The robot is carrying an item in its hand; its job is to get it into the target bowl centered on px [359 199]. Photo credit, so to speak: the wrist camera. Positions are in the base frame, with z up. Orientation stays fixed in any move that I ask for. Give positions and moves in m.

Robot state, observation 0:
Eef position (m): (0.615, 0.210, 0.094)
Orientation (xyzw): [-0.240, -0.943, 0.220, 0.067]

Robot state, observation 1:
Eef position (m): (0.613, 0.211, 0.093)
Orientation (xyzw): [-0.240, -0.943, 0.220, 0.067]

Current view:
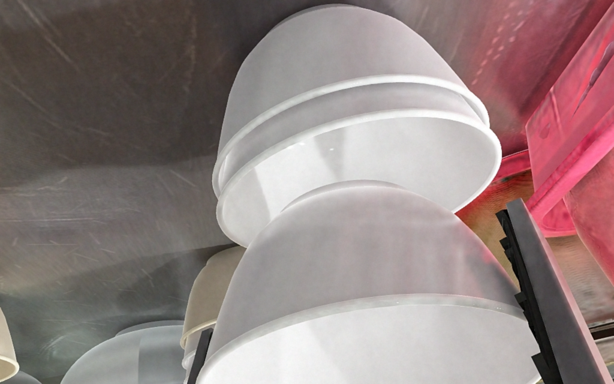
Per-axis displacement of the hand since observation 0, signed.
(-0.002, 0.001, -0.001)
